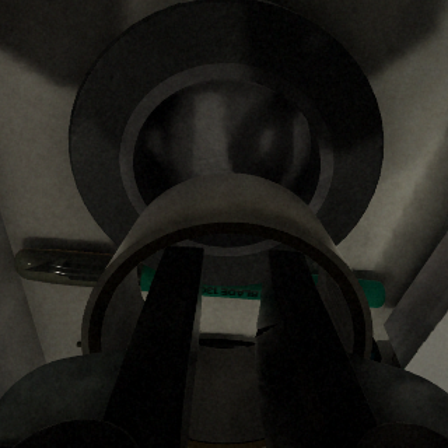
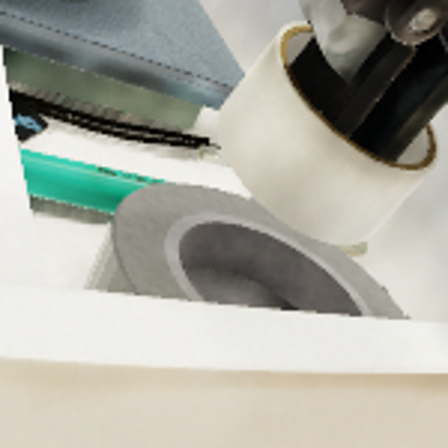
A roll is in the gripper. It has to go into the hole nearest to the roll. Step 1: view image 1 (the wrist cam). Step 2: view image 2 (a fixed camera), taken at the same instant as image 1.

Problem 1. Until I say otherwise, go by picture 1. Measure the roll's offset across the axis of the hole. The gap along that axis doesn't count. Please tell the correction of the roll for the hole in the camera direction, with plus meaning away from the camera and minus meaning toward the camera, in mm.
-10.6 mm
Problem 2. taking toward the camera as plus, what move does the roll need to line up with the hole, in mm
+10.6 mm
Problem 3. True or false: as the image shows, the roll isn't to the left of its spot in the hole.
True
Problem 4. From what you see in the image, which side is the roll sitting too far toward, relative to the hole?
The right
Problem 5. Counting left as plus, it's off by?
-0.9 mm
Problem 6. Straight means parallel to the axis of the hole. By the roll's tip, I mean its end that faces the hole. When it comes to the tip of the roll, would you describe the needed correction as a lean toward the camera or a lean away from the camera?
Toward
